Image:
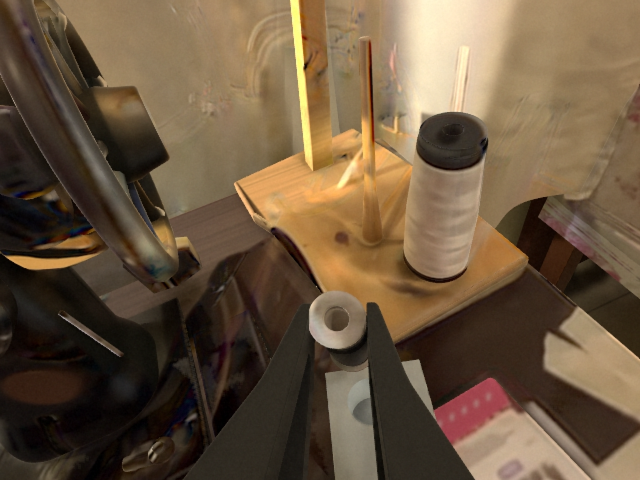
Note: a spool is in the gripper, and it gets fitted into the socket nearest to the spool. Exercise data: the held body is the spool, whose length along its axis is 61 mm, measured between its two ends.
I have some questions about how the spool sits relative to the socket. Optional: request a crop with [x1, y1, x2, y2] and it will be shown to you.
[160, 160, 480, 480]
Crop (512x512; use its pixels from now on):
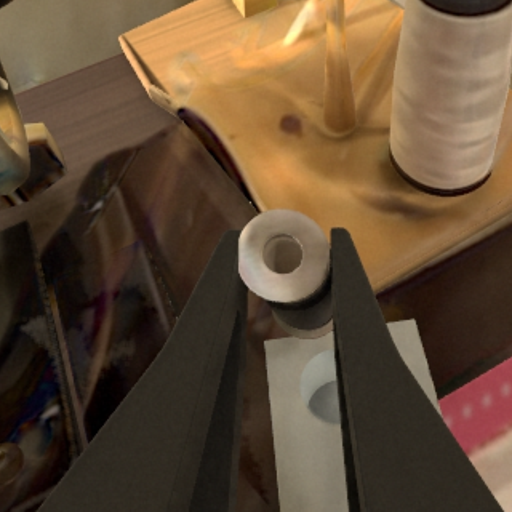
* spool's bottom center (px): (307, 302)
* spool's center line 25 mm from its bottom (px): (298, 288)
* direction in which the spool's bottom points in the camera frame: [0.16, 0.40, 0.90]
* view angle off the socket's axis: 21°
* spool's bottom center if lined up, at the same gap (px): (331, 334)
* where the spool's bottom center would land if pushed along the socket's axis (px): (316, 355)
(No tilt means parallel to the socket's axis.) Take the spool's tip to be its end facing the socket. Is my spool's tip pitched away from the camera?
Yes.
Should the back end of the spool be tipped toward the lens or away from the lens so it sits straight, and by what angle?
Away from the lens, 20°
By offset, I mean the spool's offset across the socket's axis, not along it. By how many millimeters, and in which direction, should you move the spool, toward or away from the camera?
10 mm toward the camera
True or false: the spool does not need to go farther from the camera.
True
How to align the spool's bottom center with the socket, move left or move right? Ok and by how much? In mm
5 mm right
